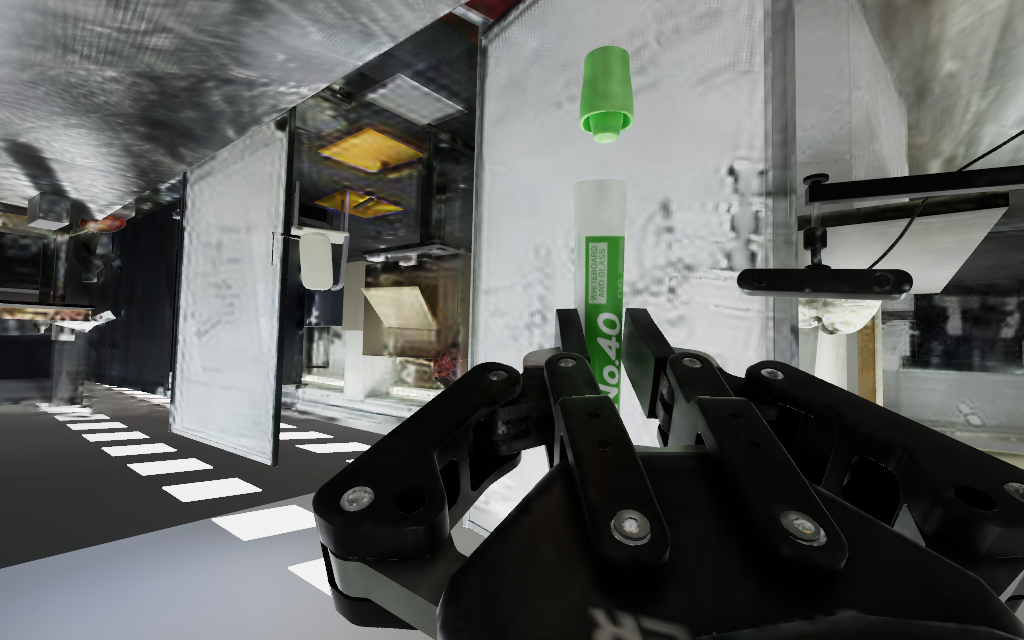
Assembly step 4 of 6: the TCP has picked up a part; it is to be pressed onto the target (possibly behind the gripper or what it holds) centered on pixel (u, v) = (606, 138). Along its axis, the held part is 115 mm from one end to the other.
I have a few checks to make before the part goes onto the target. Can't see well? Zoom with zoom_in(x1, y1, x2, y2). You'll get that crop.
zoom_in(490, 110, 690, 310)
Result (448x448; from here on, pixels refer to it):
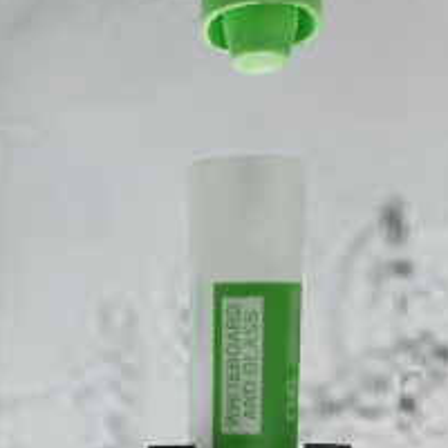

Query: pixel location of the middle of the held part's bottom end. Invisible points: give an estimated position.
(246, 163)

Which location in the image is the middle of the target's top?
(260, 63)

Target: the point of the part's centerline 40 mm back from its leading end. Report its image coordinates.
(242, 423)

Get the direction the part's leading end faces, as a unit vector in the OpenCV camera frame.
[-0.01, -0.99, -0.13]

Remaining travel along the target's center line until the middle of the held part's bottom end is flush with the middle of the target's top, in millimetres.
15.7 mm

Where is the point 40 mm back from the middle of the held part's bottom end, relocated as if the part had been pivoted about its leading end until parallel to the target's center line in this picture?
(243, 423)

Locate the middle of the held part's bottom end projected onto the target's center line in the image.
(259, 163)

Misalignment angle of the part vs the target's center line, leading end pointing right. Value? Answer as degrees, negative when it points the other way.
0

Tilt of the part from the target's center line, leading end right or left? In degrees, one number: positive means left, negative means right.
0

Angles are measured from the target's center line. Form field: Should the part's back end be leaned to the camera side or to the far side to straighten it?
The back end should be leaned 11° to the camera side.
